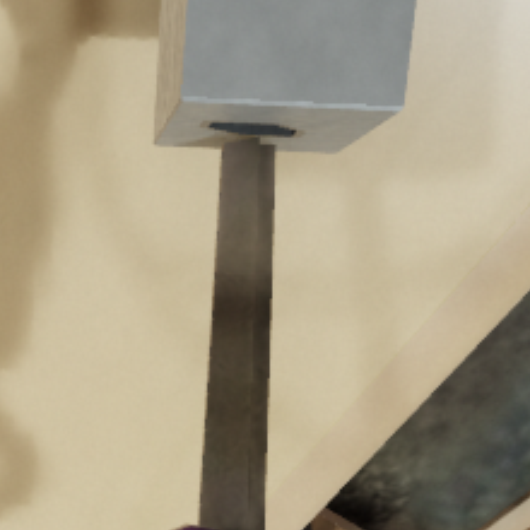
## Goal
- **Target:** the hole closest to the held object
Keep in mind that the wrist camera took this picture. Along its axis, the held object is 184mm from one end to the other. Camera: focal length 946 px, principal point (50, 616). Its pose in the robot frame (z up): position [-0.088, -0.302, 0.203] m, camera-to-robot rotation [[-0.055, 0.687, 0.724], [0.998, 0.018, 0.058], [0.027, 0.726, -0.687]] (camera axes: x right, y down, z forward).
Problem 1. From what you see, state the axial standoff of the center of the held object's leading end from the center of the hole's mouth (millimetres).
0.5

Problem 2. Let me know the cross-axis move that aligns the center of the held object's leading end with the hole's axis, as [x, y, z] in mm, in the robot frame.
[-2.1, -0.4, 3.4]

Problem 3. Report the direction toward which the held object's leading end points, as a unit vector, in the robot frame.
[-0.80, -0.02, -0.60]

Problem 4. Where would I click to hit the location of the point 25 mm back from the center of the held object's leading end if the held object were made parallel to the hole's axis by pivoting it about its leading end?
(236, 297)

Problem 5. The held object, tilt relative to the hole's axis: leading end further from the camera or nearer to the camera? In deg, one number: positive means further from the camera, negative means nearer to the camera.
5

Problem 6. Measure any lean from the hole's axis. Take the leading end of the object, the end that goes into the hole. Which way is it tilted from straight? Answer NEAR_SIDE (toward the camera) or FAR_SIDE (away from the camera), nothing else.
FAR_SIDE

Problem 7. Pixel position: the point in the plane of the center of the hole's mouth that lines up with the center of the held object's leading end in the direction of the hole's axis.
(249, 135)

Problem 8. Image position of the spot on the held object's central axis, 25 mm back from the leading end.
(243, 296)

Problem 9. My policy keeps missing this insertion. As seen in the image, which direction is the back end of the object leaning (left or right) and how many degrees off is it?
Right, 3 degrees

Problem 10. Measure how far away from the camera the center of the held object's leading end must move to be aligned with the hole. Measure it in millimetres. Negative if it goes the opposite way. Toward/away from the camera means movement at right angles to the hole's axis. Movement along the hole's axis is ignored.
-3.9

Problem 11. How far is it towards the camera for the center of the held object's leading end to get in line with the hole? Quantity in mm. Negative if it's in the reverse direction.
3.9

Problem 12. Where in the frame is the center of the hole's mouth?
(252, 129)

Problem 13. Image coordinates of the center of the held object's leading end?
(248, 139)

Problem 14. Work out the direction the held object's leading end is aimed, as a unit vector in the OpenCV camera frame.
[0.00, -0.99, -0.16]
